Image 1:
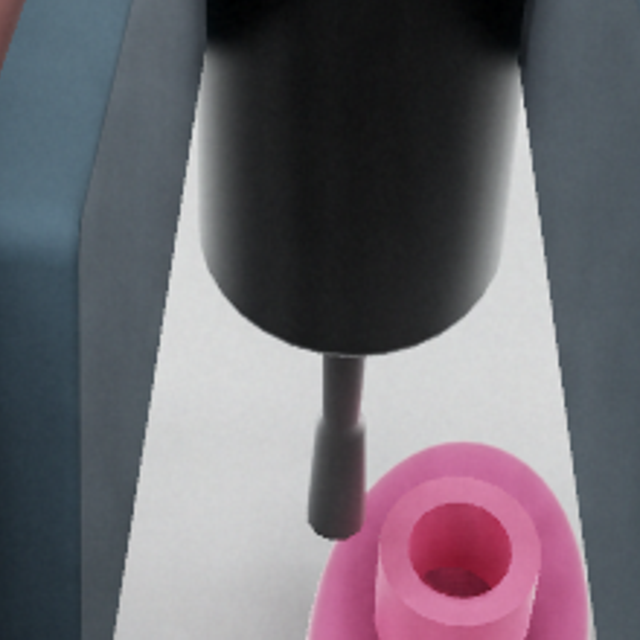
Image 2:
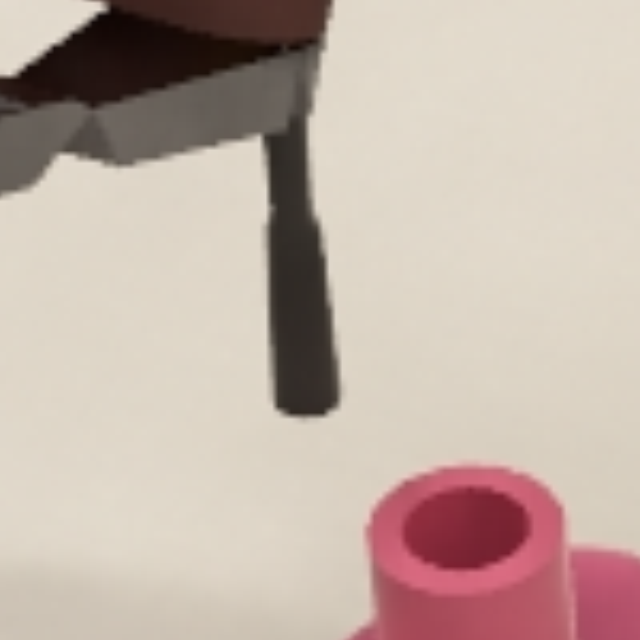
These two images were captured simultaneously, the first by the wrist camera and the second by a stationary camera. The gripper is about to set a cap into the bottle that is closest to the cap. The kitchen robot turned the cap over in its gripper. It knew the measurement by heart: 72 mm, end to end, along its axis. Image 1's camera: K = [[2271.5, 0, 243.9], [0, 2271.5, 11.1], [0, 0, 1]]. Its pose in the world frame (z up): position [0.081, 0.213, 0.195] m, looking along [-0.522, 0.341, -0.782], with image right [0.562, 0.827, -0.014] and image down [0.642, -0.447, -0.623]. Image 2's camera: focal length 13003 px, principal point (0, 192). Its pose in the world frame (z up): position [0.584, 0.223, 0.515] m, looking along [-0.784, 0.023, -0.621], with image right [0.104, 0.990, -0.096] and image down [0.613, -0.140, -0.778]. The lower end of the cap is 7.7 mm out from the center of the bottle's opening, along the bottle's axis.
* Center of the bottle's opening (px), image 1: (459, 549)
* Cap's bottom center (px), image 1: (335, 513)
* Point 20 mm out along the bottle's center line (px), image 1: (479, 408)
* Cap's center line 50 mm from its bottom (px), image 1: (361, 38)
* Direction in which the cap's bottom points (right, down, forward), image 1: [0.01, 0.64, 0.77]
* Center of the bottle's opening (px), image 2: (465, 528)
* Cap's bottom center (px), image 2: (307, 396)
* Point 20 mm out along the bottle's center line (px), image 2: (439, 249)
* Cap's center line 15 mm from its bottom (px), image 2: (289, 183)
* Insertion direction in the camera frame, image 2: [0.10, 0.78, 0.62]
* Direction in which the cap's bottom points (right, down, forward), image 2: [0.08, 0.79, 0.61]
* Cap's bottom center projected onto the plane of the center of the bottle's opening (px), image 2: (318, 502)
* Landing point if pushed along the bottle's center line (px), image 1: (334, 563)
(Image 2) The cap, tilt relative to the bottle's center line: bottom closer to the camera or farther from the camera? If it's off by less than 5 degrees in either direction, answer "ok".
ok
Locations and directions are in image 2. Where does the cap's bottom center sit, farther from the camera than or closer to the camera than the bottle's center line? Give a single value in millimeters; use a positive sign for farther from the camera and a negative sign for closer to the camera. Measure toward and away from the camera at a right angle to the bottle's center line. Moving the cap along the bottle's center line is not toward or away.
+4
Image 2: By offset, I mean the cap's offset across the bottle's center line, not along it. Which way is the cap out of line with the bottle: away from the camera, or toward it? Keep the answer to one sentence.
It is out of line away from the camera.
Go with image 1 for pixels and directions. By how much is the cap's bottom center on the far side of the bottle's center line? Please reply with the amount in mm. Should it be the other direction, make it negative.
-2
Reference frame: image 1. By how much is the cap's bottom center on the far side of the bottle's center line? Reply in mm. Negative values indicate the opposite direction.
-2
